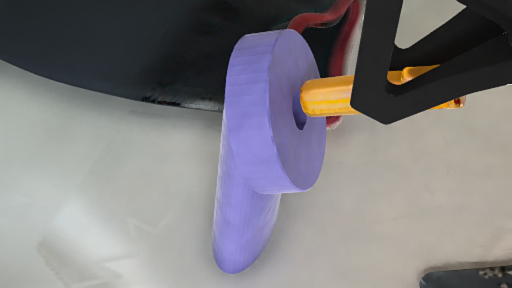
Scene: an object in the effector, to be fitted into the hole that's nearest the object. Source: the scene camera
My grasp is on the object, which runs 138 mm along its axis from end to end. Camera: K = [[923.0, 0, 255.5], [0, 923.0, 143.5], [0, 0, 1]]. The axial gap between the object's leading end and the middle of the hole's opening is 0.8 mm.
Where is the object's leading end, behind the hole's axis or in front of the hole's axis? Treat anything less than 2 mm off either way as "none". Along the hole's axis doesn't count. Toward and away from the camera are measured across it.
Behind
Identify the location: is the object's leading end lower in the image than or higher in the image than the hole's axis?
Higher
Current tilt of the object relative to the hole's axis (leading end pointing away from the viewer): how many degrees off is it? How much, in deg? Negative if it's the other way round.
-1
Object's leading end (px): [303, 99]
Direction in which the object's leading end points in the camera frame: [-0.92, 0.07, 0.38]
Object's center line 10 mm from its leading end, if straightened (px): [331, 96]
